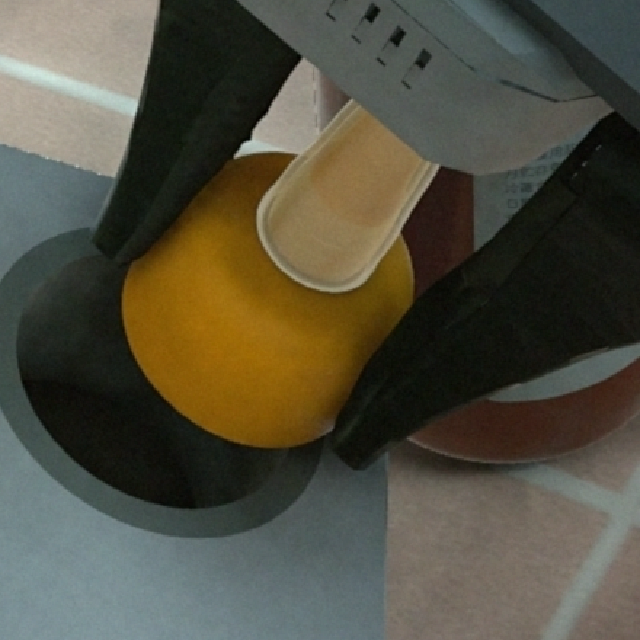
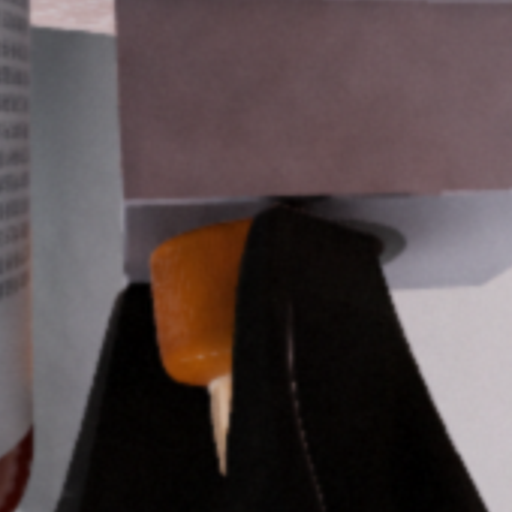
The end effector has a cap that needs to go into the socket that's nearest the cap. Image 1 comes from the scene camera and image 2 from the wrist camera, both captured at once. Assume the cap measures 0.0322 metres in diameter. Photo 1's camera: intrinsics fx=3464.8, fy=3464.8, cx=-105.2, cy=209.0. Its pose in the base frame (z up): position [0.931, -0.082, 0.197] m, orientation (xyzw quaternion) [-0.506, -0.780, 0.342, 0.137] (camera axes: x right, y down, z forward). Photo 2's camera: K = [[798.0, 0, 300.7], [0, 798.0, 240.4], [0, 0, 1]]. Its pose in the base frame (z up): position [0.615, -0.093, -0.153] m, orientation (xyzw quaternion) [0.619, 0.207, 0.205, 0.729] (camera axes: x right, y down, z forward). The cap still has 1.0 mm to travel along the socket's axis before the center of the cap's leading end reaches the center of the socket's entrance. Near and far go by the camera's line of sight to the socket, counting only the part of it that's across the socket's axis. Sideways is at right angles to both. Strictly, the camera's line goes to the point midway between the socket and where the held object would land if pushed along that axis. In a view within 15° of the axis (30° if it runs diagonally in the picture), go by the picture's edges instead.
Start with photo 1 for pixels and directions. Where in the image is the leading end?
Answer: [240, 336]

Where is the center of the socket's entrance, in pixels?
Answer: [157, 377]

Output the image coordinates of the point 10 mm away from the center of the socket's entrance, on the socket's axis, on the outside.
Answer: [189, 333]

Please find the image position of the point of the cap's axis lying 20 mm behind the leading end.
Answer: [310, 248]

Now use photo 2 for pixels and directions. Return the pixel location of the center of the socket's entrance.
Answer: [286, 259]

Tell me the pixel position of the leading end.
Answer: [245, 250]

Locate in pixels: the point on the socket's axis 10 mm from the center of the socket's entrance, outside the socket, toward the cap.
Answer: [291, 312]

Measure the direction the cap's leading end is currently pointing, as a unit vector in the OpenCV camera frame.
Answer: [-0.13, -0.94, 0.31]

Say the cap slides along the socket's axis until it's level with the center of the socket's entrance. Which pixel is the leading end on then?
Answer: [244, 244]

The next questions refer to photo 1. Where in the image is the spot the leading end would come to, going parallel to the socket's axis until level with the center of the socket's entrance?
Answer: [236, 340]

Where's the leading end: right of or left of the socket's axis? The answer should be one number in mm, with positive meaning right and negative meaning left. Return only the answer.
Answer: 5.1

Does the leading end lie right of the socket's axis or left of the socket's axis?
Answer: right

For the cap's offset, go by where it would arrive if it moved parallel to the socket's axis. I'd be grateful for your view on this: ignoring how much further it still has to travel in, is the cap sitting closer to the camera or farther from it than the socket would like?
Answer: farther

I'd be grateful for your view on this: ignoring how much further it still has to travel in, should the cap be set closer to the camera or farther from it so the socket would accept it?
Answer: closer
